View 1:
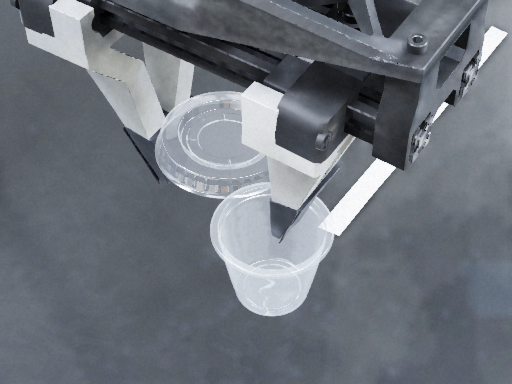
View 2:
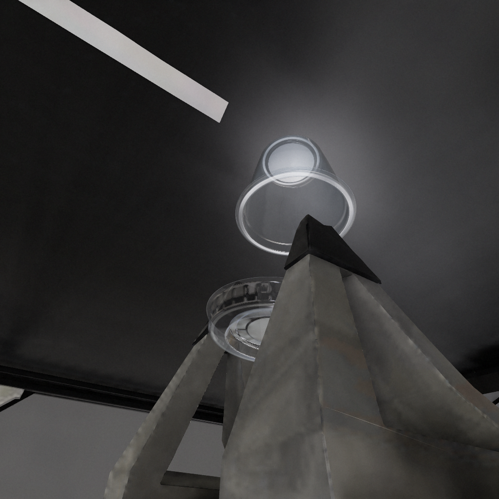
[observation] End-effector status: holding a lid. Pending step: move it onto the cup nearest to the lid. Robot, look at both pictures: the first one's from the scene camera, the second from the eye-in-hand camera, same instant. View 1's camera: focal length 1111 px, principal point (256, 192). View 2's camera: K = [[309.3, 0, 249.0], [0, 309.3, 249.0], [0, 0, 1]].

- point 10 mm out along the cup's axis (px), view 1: (272, 207)
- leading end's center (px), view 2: (275, 319)
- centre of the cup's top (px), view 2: (294, 219)
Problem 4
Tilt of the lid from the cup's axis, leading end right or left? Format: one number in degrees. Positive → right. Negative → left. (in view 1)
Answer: -2
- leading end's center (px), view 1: (226, 149)
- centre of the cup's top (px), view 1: (272, 226)
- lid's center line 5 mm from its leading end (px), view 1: (226, 137)
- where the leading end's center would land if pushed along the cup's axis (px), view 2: (274, 246)
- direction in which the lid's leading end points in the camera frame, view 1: [-0.03, 0.71, 0.70]
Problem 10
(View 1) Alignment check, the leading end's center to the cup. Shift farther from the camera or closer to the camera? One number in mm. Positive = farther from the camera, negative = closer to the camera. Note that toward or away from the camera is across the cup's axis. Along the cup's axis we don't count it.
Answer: -7.0
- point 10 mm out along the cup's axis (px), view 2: (296, 240)
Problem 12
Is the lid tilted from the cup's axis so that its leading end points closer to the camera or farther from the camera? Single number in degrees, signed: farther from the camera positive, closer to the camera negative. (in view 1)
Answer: -3
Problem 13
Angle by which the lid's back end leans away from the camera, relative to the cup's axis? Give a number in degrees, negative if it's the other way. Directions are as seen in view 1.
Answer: 3
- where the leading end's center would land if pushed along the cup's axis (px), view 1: (228, 211)
